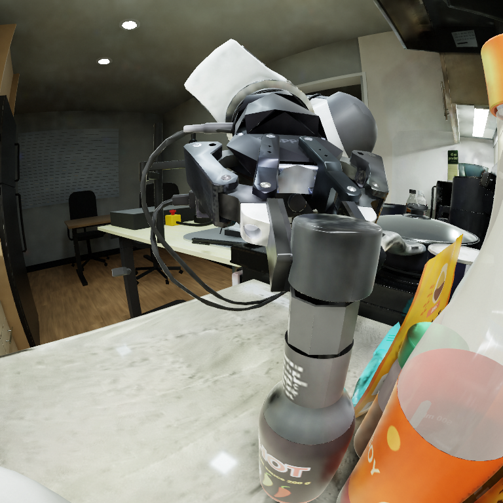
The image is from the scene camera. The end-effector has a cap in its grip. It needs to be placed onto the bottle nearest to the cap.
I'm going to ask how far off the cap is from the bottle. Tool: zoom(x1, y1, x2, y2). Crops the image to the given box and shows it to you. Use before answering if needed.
zoom(260, 170, 390, 300)
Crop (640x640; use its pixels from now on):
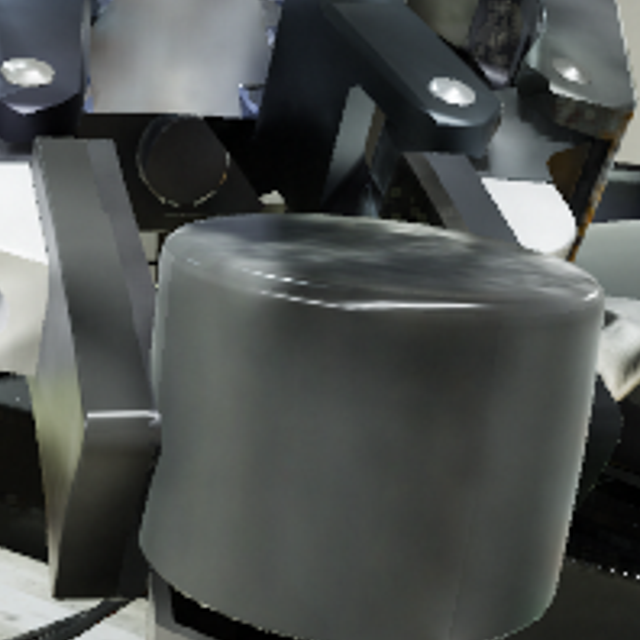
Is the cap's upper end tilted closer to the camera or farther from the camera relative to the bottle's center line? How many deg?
3° closer
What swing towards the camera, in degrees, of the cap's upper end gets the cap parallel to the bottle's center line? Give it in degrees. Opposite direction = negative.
-3
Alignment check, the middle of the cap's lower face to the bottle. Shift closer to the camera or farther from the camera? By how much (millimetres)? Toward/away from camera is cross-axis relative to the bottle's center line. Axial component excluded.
1.6 mm closer
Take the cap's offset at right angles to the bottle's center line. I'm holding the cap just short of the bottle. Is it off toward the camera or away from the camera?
It's off away from the camera.
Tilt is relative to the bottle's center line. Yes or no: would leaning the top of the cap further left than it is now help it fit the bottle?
yes
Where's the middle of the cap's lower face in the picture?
(346,553)
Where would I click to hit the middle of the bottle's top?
(317,598)
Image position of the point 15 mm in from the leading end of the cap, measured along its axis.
(372,371)
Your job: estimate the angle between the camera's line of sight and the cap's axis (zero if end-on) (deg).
66
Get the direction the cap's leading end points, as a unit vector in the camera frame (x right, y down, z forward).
[-0.03, 0.95, 0.31]
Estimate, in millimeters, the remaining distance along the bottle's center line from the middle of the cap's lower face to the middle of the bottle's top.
3.4 mm
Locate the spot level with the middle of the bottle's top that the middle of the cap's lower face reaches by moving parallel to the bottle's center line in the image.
(342,593)
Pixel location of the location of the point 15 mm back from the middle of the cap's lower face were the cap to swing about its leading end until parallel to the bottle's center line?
(363,368)
